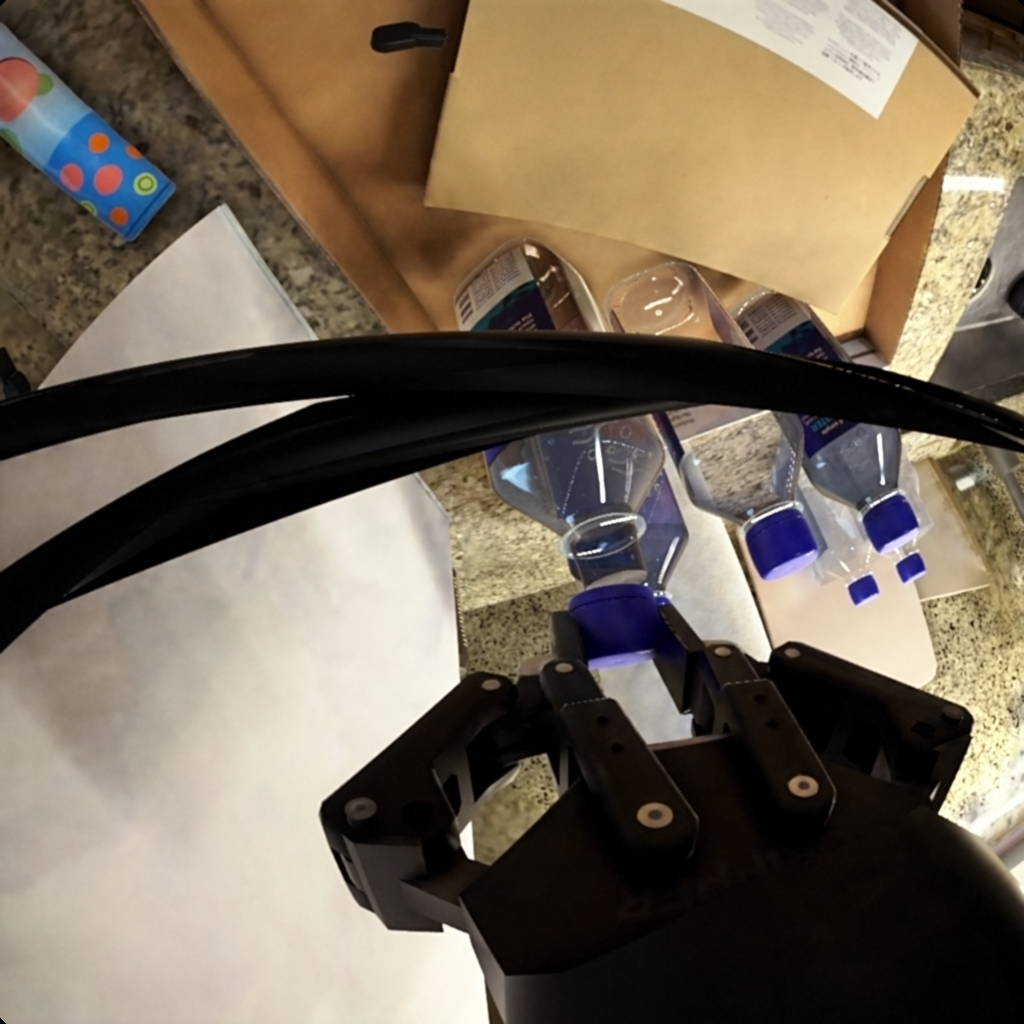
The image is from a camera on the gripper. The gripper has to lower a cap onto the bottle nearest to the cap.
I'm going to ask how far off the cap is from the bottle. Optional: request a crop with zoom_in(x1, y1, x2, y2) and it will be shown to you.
zoom_in(530, 540, 690, 700)
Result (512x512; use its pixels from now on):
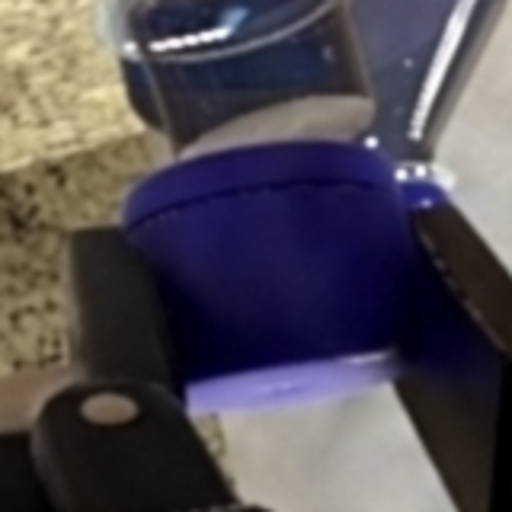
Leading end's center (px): [256, 185]
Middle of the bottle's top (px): [277, 141]
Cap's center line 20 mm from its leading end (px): [280, 371]
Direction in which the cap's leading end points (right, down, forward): [-0.06, -0.88, 0.46]
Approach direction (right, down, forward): [-0.19, -0.85, 0.49]
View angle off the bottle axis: 72°
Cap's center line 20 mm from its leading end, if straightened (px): [306, 365]
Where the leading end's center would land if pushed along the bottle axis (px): [241, 132]

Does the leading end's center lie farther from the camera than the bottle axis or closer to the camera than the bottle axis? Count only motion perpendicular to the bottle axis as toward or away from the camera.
Closer

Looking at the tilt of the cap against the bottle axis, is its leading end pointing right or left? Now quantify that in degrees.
Right, 8°
